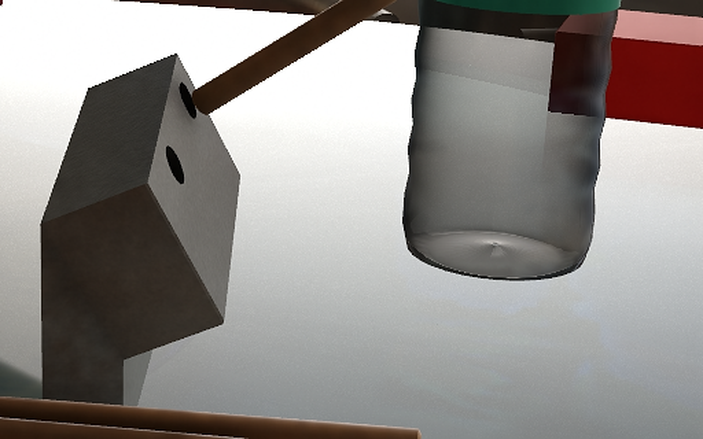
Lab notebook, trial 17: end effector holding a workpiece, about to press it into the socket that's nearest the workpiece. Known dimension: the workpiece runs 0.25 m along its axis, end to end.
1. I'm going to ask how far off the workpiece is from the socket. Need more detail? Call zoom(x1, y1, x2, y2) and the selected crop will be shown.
zoom(160, 50, 330, 220)
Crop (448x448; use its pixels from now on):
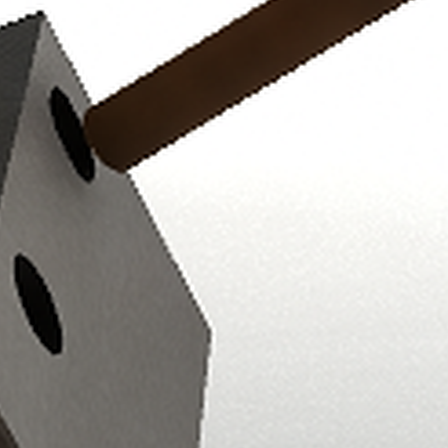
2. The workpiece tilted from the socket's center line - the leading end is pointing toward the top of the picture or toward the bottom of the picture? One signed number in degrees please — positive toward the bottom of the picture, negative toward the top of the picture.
9
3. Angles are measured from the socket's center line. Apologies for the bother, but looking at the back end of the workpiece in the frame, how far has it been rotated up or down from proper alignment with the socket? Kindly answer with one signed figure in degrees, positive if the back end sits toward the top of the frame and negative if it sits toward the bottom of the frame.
+9°
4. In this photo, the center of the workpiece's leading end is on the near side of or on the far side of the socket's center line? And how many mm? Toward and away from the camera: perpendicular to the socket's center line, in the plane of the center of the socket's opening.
near side, 1 mm
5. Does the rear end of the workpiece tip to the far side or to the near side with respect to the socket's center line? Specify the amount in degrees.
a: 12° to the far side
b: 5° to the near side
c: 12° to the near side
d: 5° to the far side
c
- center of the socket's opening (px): (72, 135)
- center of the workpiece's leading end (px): (101, 143)
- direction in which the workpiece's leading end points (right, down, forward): [-0.81, 0.43, 0.40]
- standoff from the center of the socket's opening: 3 mm
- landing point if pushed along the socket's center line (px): (77, 152)
